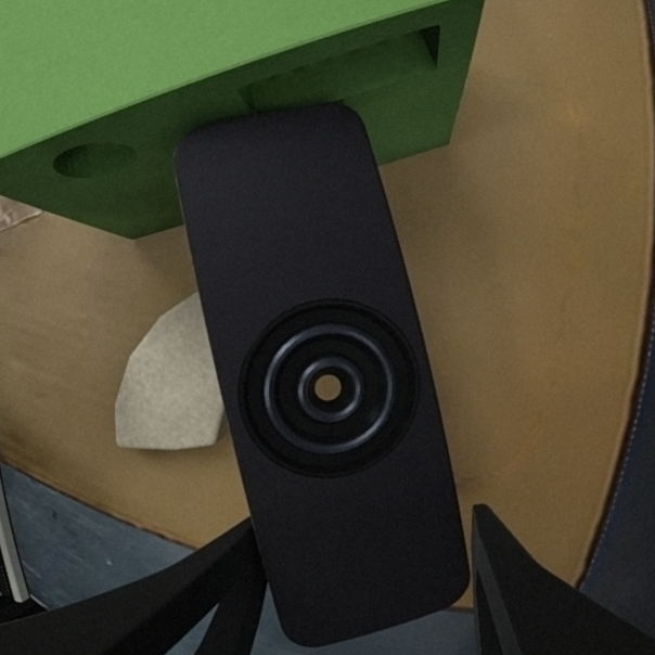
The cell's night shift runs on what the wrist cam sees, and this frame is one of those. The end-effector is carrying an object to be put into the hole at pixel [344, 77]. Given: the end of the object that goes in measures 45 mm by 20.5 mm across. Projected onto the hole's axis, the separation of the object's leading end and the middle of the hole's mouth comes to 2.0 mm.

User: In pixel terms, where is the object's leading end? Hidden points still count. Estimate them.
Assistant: (261, 126)

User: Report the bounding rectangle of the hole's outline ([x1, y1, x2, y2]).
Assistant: [234, 23, 442, 124]

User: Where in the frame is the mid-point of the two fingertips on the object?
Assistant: (368, 532)

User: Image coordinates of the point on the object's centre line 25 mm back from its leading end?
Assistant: (286, 225)

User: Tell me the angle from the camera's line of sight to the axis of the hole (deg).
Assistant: 64°

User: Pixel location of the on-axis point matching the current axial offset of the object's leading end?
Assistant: (346, 84)

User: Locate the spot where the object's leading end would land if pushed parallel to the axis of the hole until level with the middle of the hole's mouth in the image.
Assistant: (259, 119)

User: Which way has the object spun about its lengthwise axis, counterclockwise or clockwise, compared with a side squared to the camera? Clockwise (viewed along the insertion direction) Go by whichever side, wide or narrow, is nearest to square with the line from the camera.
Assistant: clockwise

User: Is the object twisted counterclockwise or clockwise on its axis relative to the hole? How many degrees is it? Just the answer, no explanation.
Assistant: clockwise, 16°

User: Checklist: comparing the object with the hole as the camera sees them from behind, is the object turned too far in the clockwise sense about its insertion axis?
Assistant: Yes

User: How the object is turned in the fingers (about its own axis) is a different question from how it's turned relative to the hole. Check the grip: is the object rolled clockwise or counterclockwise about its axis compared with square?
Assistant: clockwise

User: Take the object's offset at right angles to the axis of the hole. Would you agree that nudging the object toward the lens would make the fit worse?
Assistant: No

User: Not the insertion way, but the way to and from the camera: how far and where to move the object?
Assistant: 9 mm closer to the camera

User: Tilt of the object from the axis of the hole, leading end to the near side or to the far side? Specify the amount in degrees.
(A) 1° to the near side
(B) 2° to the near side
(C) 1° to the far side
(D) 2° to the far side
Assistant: B

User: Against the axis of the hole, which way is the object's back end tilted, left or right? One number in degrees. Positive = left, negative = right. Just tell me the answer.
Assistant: 1
